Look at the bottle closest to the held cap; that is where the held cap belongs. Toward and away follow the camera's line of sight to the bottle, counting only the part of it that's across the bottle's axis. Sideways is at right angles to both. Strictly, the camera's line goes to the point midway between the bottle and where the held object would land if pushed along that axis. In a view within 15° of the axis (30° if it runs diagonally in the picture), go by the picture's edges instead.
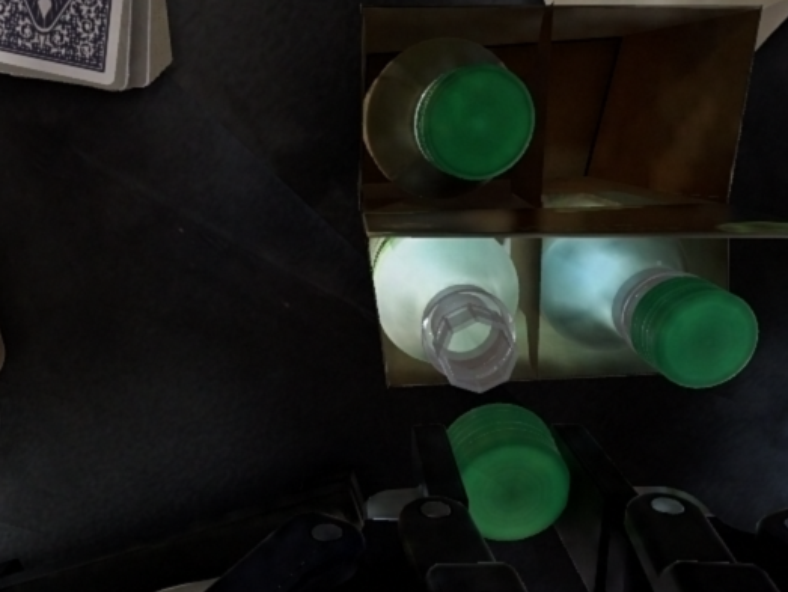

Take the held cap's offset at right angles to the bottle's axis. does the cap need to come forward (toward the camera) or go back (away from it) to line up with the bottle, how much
forward, 13.3 mm
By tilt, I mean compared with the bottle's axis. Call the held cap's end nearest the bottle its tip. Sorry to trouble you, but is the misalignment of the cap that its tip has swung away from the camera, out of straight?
No
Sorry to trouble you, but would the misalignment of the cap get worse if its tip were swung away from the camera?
No
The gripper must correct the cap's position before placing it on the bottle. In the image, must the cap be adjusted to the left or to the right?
To the right
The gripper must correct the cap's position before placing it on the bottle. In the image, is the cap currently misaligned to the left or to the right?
To the left
